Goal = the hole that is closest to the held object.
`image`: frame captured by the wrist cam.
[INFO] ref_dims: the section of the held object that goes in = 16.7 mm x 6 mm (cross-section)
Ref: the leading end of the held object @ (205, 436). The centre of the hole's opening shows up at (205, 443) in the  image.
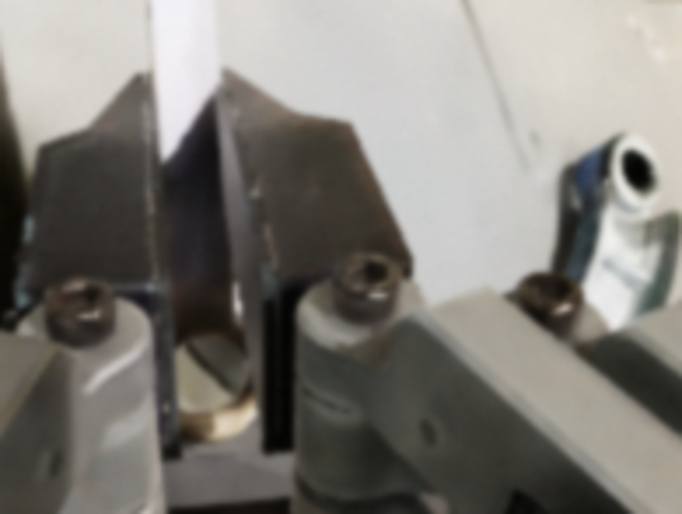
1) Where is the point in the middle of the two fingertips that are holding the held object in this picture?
(181, 85)
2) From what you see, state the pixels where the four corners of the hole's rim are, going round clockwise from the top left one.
(126, 437), (279, 424), (289, 447), (124, 461)
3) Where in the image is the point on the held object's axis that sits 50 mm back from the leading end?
(182, 49)
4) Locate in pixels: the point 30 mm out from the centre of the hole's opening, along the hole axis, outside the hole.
(188, 213)
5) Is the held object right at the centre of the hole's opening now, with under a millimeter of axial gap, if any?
yes
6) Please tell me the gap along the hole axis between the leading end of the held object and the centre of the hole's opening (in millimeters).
0.3 mm
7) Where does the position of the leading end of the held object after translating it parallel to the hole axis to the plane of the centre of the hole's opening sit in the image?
(205, 438)
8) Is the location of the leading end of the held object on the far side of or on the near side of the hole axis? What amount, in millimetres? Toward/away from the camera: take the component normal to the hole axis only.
far side, 1.9 mm
